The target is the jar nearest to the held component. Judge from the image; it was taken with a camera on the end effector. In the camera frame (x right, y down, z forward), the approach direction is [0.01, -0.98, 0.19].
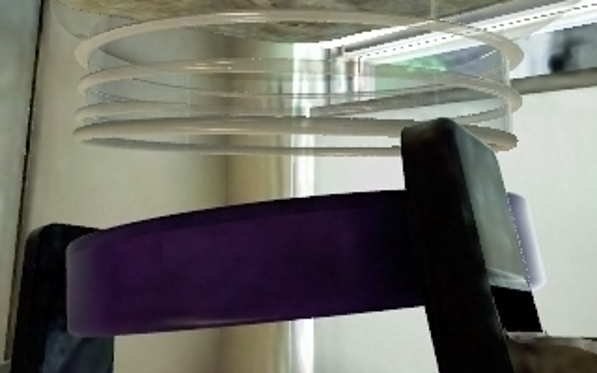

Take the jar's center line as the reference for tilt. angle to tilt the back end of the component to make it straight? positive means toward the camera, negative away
-11°
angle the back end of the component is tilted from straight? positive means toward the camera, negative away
+11°
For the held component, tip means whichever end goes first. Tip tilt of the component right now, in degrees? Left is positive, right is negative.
+7°
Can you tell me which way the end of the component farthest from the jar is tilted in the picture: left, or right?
Right
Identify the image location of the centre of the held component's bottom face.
[295, 231]
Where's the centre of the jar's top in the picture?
[290, 148]
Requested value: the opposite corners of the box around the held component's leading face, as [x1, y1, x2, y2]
[67, 187, 526, 257]
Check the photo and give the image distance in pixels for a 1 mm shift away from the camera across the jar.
0.2
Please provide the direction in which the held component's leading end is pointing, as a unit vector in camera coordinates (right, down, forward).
[-0.09, -0.92, 0.38]
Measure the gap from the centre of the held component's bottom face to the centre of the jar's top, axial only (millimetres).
17.6 mm
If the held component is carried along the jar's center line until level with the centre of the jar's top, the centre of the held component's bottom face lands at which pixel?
[295, 150]
